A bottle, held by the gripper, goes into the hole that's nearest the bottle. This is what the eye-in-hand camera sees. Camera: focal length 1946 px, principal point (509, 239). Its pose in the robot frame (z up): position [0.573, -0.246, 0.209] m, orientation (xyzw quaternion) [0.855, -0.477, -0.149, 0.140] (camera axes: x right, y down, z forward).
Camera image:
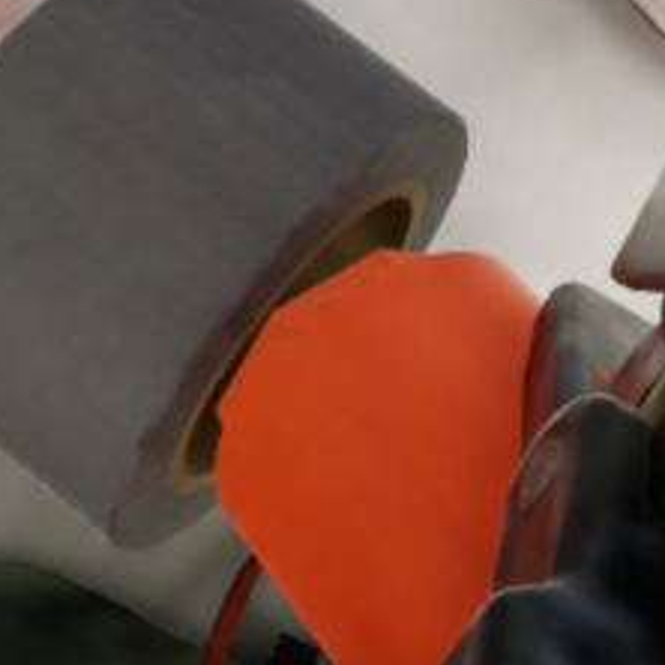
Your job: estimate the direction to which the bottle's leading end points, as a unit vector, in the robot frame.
[-0.04, 0.73, -0.69]
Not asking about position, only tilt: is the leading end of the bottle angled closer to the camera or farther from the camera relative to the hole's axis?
farther
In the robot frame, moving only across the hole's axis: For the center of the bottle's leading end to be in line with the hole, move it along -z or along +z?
-z
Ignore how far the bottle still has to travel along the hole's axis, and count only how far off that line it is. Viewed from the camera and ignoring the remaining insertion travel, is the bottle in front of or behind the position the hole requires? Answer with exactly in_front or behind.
in_front
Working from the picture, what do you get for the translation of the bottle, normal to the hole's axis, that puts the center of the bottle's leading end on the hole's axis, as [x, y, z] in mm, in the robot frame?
[-10.3, -4.8, -15.9]
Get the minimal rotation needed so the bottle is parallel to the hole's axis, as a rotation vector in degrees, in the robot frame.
[26, -1, -2]
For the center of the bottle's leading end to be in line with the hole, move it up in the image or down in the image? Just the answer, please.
down
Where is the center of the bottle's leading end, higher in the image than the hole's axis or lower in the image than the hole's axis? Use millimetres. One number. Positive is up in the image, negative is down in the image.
+0.8
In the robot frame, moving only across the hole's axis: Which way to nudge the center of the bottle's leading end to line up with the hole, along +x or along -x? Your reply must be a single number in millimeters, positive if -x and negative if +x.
+10.3
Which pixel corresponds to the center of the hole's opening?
(301, 337)
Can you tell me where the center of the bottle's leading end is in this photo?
(353, 367)
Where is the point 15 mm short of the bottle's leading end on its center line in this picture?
(437, 472)
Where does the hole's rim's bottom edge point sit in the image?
(191, 476)
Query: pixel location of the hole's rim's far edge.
(330, 359)
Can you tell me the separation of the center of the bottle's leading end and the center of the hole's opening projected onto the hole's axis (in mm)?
10.4
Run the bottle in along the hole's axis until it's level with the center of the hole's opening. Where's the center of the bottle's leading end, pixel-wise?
(271, 302)
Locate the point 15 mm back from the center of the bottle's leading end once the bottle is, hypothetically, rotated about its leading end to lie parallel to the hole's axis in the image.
(476, 464)
